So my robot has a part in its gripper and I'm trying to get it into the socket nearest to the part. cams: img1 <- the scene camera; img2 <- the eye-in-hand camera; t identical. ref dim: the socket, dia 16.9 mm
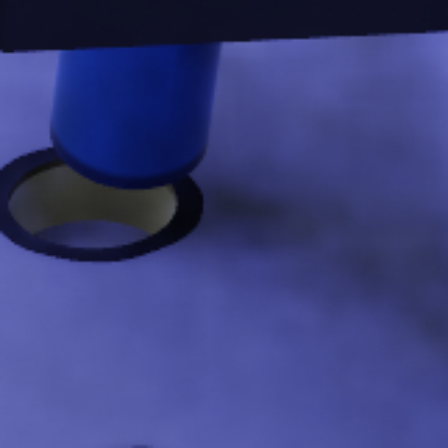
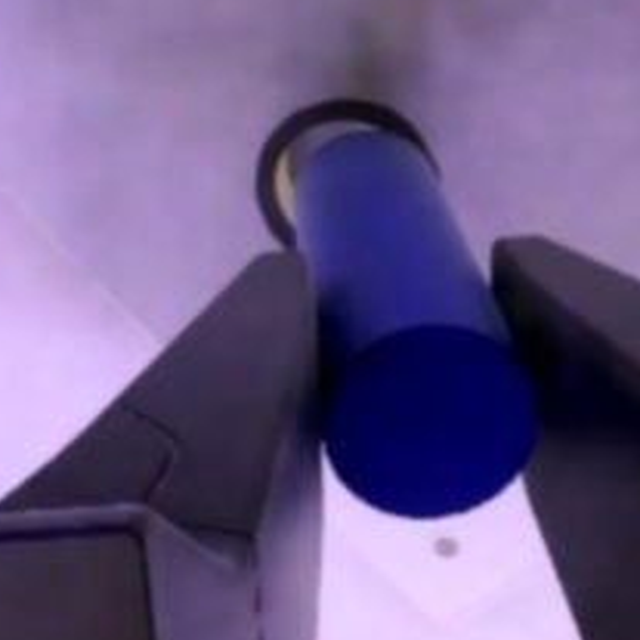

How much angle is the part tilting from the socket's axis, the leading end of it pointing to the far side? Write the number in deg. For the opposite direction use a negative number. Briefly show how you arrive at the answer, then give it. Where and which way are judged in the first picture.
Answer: Leading end at (128, 136)
10 mm back along its center line: (137, 65)
If it were straight, that would be at (129, 51)
The difference has a component of 11.1 px to the near side
At about 5.38 px/mm, that's 11.1 / 5.38 = 2.1 mm
Its tail end leans asin(2.1 / 10) = 12° that way, so its leading end points to the far side
So: 12

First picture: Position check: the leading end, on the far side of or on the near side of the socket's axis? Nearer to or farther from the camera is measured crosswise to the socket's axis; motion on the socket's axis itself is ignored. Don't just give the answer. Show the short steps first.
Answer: The first picture: leading end at (128, 136), socket at (92, 201)
The second picture: leading end at (365, 198), socket at (346, 189)
Let g be the gap along the axis, d the offset away from the first picture's camera, and s the offset to the right in the first picture
s ≈ 3.5 mm
In the first picture it looks 6.5 mm out along the axis: 0.83 g + 0.55 d = 6.5
In the second picture it looks 2.3 mm across the axis (right is positive): -0.97 d - 0.23 s = 2.3
Solving: g = 10.0 mm, d = -3.2 mm
So: near side

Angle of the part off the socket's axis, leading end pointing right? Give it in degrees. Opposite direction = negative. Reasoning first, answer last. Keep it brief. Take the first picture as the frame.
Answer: Leading end at (128, 136)
10 mm back along its center line: (137, 65)
If it were straight, that would be at (129, 51)
The difference has a component of 8.5 px right
At about 10.08 px/mm, that's 8.5 / 10.08 = 0.8 mm
Its tail end leans asin(0.8 / 10) = 5° that way, so its leading end points left
So: -5
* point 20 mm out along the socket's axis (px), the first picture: (94, 33)
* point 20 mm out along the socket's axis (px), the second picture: (321, 264)
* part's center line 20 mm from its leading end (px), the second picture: (386, 269)
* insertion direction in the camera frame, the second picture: [0.17, -0.37, 0.91]
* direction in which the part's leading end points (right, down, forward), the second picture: [-0.05, -0.31, 0.95]
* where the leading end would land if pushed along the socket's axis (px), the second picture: (375, 164)
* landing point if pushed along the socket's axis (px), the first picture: (127, 218)
